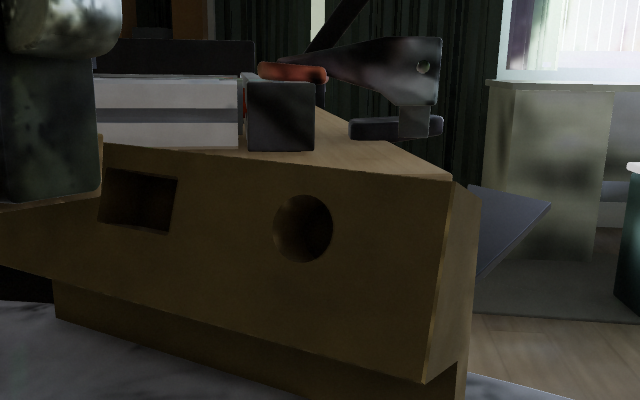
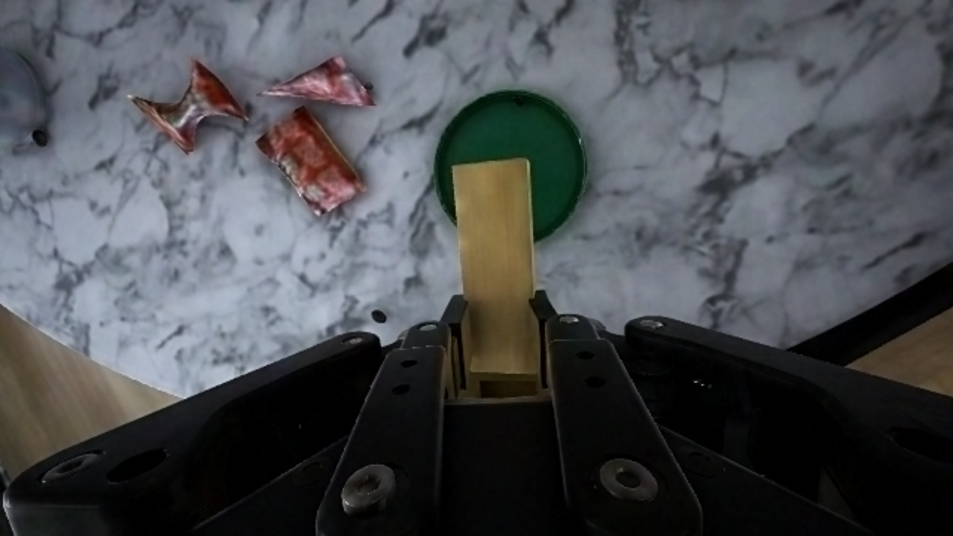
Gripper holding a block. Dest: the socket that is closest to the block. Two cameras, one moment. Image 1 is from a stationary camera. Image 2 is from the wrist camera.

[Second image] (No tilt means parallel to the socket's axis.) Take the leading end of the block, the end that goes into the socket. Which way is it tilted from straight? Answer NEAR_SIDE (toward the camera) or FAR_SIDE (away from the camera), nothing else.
NEAR_SIDE

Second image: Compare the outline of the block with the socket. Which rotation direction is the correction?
Counterclockwise

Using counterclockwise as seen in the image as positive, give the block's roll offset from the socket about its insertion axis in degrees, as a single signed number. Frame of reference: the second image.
-4.7

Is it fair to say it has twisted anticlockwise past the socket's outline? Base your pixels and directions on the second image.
No

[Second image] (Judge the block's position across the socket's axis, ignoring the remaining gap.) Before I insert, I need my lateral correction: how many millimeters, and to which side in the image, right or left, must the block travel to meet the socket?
0.7 mm, left

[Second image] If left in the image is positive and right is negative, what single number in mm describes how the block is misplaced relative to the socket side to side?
-0.7 mm

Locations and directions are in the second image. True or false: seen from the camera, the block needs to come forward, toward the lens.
False

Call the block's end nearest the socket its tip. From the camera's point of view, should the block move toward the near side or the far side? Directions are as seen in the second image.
Toward the far side.

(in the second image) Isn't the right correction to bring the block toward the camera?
No
